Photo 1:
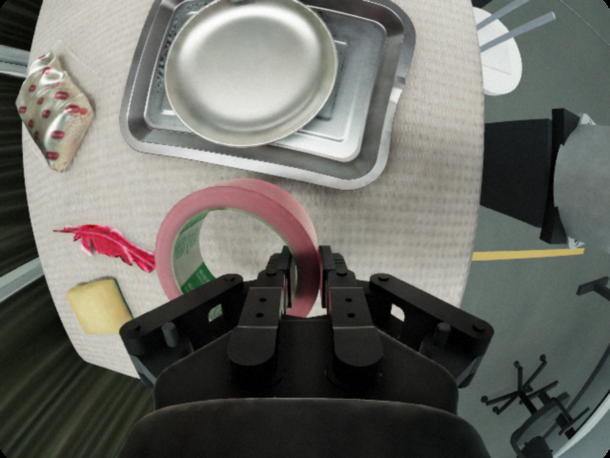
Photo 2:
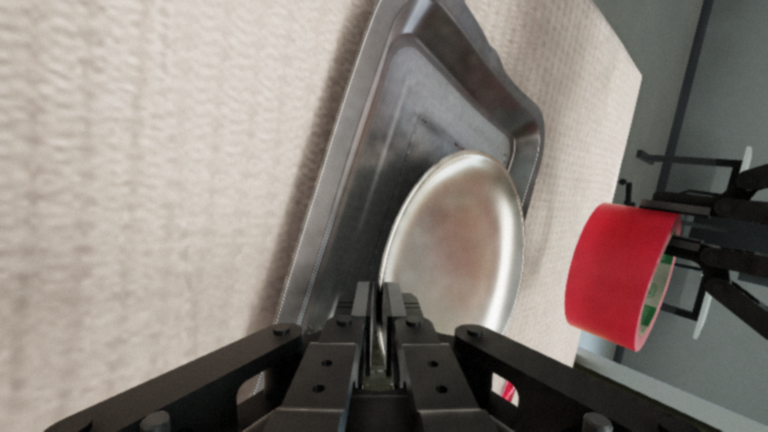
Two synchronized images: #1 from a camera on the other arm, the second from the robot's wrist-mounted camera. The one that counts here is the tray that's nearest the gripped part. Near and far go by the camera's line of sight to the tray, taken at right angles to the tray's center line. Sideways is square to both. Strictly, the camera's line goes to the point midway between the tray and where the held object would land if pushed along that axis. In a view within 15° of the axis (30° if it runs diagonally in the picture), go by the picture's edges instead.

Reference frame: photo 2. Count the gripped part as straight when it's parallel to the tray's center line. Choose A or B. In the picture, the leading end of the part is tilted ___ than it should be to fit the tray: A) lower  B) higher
A
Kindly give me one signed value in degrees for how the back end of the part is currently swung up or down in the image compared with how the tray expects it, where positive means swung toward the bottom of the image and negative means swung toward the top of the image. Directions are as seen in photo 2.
-4.9°
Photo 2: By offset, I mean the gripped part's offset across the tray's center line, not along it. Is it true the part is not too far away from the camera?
No
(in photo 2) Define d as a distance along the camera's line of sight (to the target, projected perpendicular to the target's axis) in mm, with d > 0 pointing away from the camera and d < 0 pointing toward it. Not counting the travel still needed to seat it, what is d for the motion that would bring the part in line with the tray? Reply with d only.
-7.6
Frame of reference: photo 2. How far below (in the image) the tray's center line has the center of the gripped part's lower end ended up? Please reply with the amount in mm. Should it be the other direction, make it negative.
0.4
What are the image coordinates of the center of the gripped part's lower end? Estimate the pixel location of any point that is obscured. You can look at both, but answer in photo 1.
[249, 65]
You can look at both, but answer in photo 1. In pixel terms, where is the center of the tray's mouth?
[254, 60]
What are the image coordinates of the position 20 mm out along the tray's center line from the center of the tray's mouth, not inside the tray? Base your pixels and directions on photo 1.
[249, 51]
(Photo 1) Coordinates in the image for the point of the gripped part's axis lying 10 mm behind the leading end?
[247, 61]
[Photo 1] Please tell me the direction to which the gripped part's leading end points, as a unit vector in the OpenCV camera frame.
[-0.08, -0.28, 0.96]
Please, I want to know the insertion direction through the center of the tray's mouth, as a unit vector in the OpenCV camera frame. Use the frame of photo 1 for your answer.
[0.00, -0.28, 0.96]
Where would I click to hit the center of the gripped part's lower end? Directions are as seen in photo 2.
[450, 270]
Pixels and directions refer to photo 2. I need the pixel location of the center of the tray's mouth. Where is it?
[435, 264]
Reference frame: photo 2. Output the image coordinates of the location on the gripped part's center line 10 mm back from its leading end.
[464, 274]
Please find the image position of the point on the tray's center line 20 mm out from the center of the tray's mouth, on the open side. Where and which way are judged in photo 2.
[464, 275]
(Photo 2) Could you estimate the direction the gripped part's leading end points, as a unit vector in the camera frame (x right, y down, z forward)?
[-0.69, -0.11, 0.72]
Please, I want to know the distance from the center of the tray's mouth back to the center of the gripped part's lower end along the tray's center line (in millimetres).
6.2
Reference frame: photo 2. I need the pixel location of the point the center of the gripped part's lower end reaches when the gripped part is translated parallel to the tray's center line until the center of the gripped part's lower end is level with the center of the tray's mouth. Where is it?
[441, 267]
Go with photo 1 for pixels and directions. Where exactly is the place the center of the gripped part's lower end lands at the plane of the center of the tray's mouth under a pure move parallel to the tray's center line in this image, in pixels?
[250, 67]
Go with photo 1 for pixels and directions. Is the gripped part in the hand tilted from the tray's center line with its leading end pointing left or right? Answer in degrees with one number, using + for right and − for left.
-4.5
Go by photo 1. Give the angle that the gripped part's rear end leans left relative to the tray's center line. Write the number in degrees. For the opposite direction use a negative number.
-4.5
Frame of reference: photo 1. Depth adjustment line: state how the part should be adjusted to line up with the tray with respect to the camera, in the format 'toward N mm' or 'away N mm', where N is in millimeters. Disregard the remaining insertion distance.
away 5.0 mm
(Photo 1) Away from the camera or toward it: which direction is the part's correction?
Away from the camera.
